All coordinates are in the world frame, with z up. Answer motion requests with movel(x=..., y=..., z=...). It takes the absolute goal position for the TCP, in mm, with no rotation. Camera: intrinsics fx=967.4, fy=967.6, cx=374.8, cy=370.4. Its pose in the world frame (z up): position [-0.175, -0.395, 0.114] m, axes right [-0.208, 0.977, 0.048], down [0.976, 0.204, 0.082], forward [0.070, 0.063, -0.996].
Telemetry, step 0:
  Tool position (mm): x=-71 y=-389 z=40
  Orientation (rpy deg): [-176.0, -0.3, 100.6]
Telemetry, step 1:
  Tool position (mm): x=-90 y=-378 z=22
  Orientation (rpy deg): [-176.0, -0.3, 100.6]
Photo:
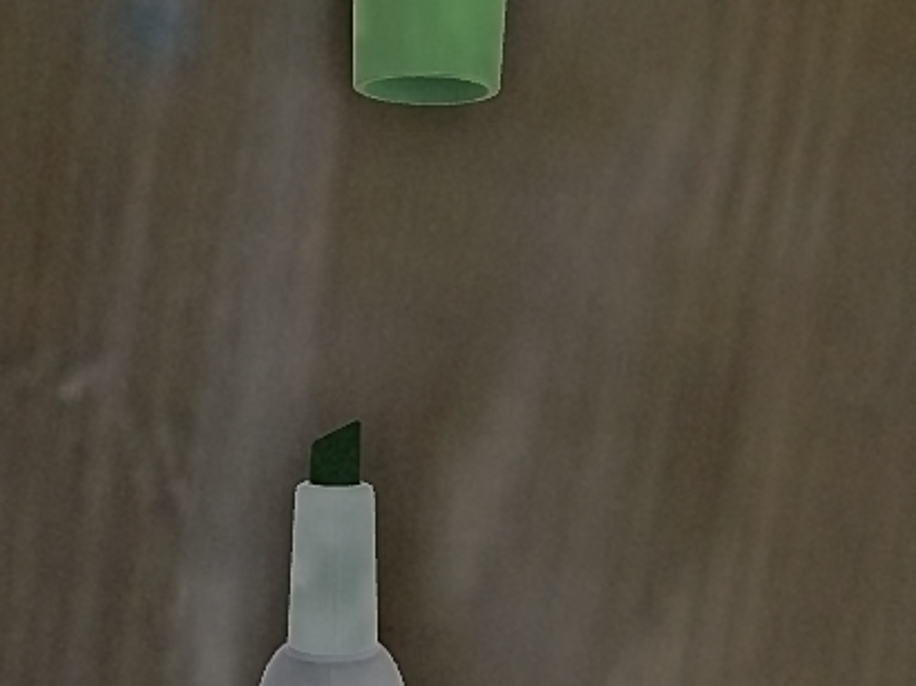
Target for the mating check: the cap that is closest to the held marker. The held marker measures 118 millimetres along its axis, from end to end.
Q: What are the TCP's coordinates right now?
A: x=-90 y=-378 z=22
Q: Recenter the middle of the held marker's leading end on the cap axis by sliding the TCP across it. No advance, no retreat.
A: movel(x=-91, y=-370, z=15)
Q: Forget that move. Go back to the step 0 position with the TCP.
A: movel(x=-71, y=-389, z=40)
